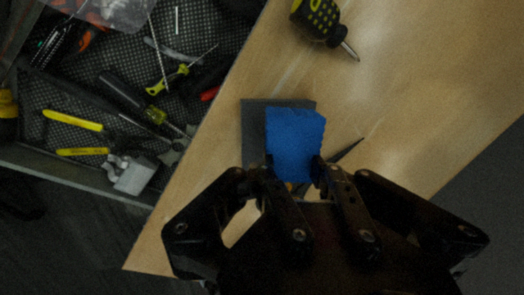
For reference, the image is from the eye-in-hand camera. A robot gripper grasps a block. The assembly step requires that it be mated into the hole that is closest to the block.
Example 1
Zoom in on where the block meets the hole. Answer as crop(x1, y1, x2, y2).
crop(230, 60, 360, 190)
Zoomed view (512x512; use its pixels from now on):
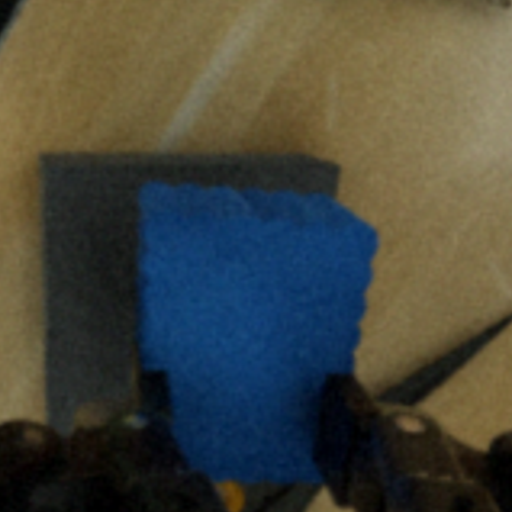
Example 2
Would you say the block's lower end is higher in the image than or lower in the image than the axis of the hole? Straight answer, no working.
higher
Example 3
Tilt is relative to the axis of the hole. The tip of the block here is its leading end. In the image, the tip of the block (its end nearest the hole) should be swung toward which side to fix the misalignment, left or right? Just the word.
left
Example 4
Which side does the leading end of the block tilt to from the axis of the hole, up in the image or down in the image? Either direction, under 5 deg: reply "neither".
neither
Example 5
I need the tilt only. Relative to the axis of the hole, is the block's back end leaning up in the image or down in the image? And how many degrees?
0 deg
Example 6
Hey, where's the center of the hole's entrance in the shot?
[212, 320]
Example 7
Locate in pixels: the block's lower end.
[226, 309]
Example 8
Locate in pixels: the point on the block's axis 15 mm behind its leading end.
[235, 333]
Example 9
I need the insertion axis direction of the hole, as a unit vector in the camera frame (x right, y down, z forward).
[-0.18, -0.40, 0.90]
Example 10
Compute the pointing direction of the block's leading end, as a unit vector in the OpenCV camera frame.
[-0.01, -0.41, 0.91]
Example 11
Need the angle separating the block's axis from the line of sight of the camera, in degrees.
23
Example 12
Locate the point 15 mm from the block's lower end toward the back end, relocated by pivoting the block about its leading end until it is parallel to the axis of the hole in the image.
[246, 332]
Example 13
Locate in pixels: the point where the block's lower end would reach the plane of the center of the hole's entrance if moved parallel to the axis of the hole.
[193, 274]
